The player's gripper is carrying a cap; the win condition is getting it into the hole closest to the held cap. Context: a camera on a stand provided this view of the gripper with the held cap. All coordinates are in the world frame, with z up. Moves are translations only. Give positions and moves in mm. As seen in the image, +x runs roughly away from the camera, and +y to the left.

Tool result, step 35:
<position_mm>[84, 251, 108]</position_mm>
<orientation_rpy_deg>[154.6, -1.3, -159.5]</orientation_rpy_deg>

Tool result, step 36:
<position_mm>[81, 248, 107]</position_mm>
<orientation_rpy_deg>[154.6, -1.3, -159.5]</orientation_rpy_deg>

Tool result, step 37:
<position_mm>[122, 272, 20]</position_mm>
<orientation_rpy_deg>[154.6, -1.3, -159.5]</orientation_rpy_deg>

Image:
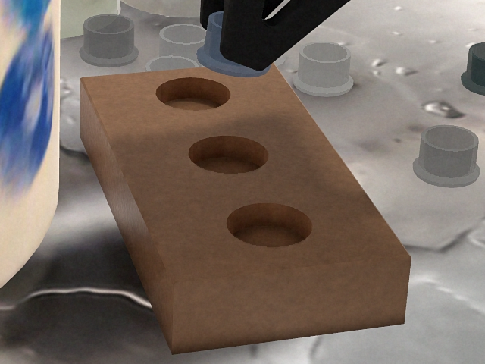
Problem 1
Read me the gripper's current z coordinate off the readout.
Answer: 20
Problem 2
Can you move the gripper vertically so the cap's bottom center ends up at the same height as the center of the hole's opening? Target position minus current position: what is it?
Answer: [0, 0, -30]
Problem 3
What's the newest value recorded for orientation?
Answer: [154.6, -1.3, -159.5]
